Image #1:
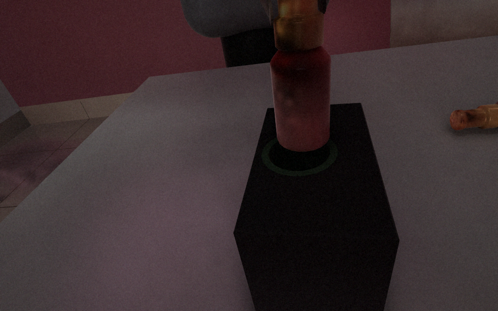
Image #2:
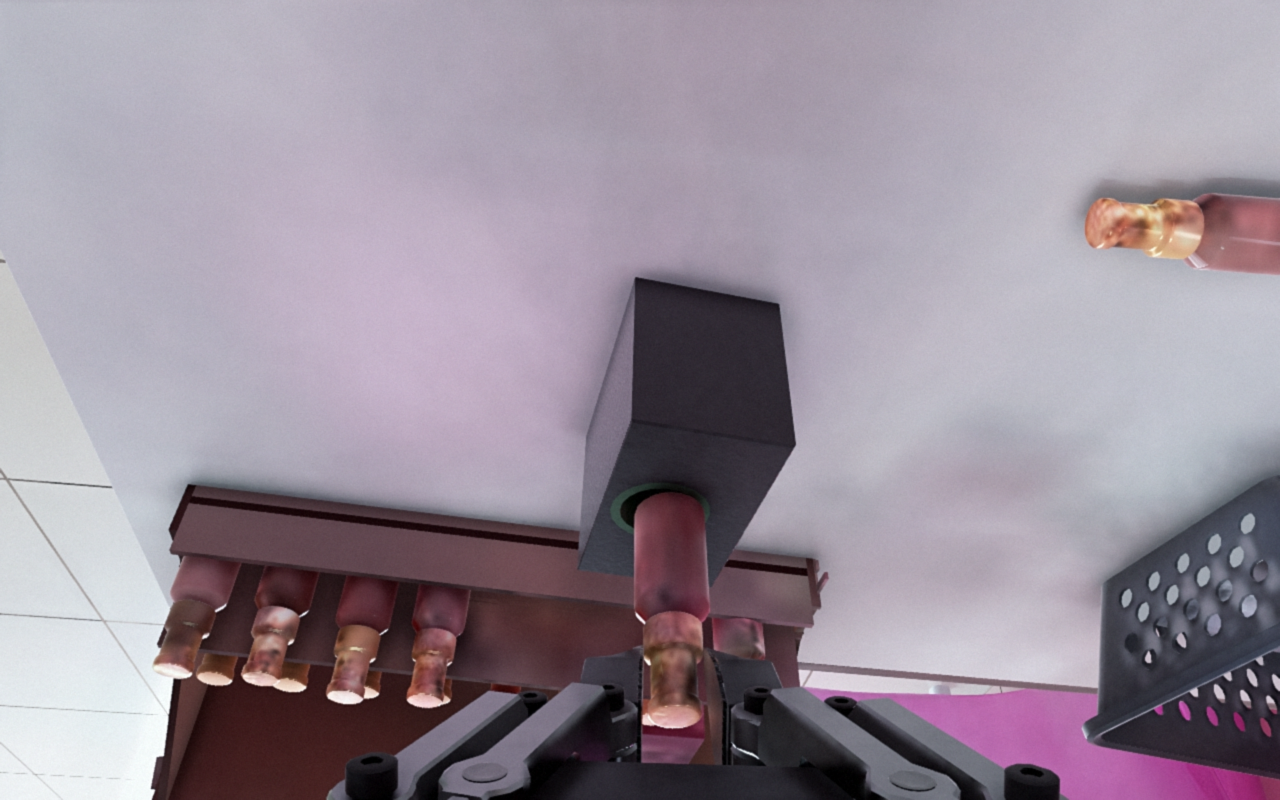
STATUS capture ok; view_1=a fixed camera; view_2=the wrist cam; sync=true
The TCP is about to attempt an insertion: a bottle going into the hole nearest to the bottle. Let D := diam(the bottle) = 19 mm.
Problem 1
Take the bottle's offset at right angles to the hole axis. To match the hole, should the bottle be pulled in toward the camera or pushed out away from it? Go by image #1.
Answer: Pulled in
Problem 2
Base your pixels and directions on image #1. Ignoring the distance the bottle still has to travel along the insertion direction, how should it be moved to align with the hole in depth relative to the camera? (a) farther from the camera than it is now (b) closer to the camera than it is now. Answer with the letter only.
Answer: b
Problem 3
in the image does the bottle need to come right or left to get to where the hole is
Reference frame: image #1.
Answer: left
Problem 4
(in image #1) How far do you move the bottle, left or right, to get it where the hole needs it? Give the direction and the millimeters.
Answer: 2 mm left
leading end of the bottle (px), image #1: [303, 140]
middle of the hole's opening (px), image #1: [298, 151]
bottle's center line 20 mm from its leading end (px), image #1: [301, 89]
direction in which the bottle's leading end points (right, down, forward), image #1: [0.14, 0.82, 0.55]
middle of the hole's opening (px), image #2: [660, 511]
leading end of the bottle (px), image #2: [669, 509]
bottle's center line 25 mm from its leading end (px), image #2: [672, 591]
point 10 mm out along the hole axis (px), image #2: [660, 543]
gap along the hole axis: 2 mm
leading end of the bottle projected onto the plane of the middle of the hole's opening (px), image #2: [669, 504]
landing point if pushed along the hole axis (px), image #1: [303, 144]
